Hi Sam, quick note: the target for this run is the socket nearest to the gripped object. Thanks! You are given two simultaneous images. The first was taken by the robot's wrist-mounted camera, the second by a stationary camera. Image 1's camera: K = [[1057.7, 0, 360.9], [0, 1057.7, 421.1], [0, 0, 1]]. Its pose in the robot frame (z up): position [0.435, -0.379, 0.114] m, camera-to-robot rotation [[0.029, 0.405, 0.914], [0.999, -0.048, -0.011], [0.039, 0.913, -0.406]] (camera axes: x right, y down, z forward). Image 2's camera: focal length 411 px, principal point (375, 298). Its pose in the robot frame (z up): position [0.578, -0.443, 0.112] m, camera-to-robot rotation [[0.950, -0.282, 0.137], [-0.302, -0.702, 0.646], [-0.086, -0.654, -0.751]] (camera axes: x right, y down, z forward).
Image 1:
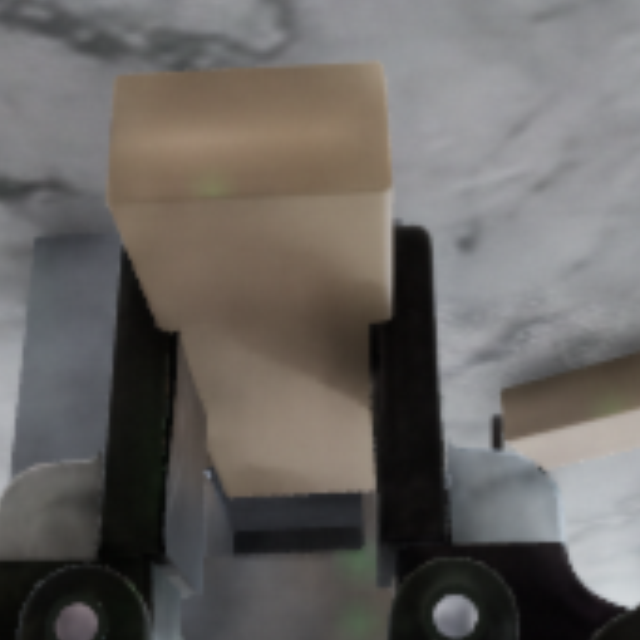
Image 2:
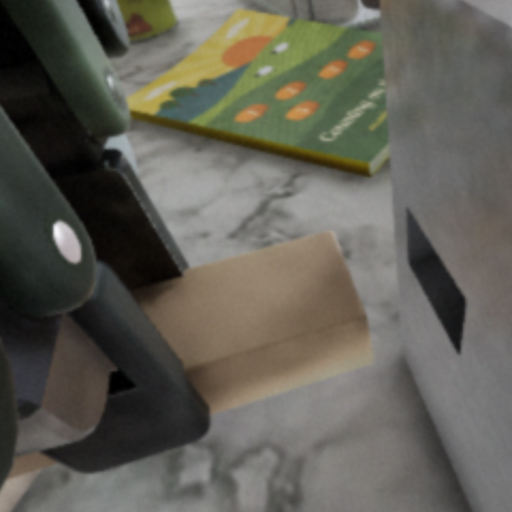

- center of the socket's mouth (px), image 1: (282, 507)
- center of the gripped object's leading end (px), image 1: (307, 451)
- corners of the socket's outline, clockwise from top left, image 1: (204, 466), (360, 459), (364, 549), (201, 556)
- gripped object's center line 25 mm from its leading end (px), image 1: (294, 378)
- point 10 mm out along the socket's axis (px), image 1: (276, 486)
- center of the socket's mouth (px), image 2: (431, 278)
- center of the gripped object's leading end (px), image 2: (353, 293)
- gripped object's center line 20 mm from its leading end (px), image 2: (253, 323)
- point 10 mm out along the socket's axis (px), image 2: (381, 293)
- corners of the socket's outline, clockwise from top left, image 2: (406, 204), (466, 300), (459, 357), (408, 262)
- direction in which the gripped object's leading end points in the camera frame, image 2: [0.95, -0.28, 0.13]
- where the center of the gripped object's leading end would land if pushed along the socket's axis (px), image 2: (421, 273)
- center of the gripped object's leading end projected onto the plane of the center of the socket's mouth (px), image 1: (314, 483)
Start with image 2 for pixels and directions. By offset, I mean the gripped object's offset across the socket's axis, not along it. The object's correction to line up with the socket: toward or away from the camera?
Toward
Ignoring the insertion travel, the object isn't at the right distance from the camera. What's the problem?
It's too far from the camera.
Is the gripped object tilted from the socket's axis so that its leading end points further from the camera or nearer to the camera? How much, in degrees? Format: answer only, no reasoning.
0 deg
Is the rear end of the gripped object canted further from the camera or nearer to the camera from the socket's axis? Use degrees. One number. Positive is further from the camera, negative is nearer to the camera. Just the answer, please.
0
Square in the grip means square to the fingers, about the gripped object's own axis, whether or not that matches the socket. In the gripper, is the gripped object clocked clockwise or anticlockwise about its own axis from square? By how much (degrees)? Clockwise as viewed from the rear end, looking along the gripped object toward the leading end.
2 deg anticlockwise
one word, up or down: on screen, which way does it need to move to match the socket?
down
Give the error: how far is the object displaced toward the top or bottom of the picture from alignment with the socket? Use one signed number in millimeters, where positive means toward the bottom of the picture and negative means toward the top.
-1.4 mm
